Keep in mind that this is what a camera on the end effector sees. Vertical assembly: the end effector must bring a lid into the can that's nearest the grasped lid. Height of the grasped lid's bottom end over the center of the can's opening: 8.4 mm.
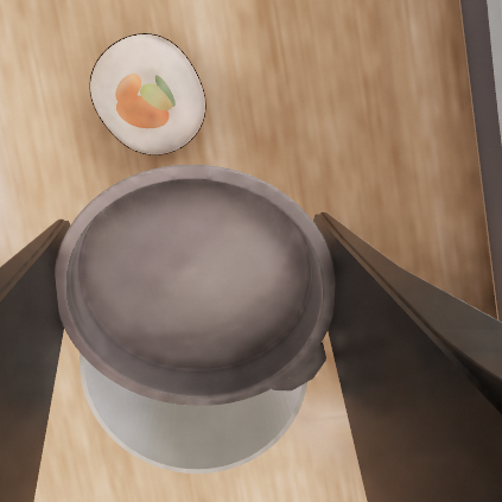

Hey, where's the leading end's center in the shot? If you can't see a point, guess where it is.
[193, 274]
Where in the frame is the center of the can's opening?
[192, 367]
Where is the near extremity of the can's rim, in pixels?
[196, 259]
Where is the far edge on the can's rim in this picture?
[189, 469]
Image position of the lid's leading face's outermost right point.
[312, 279]
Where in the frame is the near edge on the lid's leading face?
[196, 164]
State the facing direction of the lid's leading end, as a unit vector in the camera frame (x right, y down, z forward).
[0.07, -0.39, 0.92]
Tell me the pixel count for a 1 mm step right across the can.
3.6
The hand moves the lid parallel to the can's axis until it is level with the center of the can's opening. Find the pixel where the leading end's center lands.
[193, 265]
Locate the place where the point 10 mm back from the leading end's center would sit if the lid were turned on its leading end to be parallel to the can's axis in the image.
[193, 286]
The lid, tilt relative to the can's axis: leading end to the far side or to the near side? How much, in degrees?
near side, 15 degrees
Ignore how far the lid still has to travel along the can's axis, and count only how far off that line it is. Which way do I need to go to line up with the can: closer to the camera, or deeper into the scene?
Deeper into the scene.
